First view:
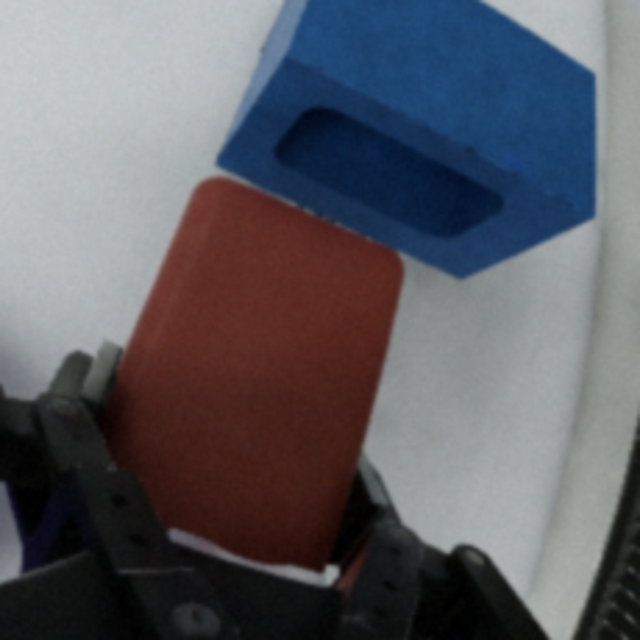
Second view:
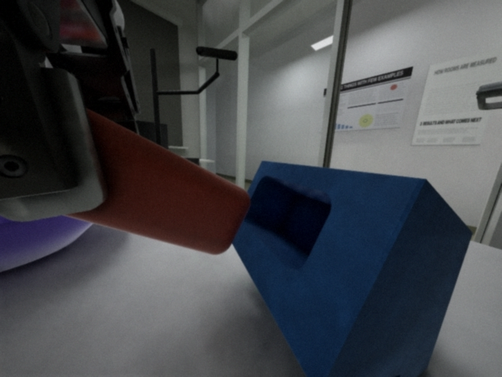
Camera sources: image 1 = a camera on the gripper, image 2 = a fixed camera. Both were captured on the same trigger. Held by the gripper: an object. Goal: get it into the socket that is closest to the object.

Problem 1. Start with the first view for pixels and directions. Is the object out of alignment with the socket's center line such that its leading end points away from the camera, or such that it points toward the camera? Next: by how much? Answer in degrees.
away, 2°

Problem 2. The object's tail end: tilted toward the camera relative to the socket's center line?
yes

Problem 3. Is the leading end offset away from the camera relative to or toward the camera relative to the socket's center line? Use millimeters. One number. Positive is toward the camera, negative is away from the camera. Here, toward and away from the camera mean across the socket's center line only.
-7.5

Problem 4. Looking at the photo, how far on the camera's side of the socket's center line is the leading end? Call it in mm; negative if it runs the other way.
-7.5

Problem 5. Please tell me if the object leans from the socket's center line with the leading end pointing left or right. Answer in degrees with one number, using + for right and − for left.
-1

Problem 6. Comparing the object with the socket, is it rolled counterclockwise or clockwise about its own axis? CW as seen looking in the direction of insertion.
counterclockwise
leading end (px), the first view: (295, 228)
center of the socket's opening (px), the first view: (388, 180)
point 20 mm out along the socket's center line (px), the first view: (373, 239)
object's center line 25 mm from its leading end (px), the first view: (270, 304)
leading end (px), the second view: (225, 211)
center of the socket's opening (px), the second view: (274, 210)
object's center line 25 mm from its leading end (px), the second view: (188, 195)
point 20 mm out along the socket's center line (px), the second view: (246, 198)
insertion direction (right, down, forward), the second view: [0.82, 0.38, 0.44]
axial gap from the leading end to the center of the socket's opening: 20.1 mm
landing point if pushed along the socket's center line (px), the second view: (251, 220)
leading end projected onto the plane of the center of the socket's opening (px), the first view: (313, 172)
